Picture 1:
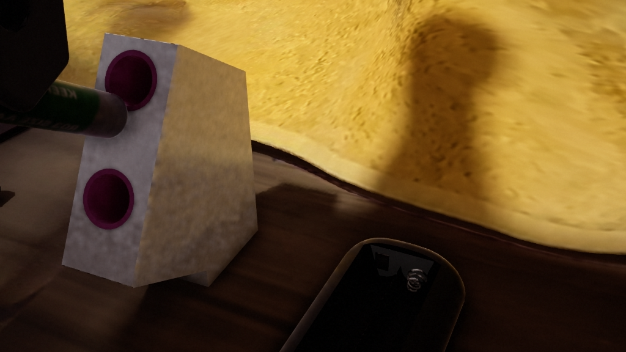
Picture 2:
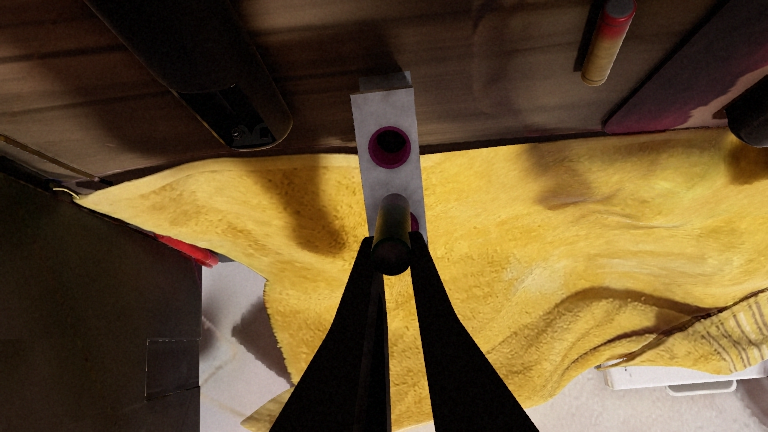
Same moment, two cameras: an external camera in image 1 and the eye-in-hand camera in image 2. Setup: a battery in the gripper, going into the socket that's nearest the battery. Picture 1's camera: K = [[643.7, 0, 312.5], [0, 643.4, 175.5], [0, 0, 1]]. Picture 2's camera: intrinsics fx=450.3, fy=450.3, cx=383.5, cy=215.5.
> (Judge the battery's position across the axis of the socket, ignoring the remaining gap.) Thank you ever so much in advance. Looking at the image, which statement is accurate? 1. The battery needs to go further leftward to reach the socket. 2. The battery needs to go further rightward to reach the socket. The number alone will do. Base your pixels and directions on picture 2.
2
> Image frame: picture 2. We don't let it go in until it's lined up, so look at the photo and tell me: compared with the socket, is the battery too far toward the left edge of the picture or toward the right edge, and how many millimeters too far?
Toward the left edge, 1.8 mm
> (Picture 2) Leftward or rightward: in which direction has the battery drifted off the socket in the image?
Leftward
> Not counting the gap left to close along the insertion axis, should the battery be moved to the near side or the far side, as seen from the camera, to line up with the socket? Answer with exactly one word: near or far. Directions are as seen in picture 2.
far
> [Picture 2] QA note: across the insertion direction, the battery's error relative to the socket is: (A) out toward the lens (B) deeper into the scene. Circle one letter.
A
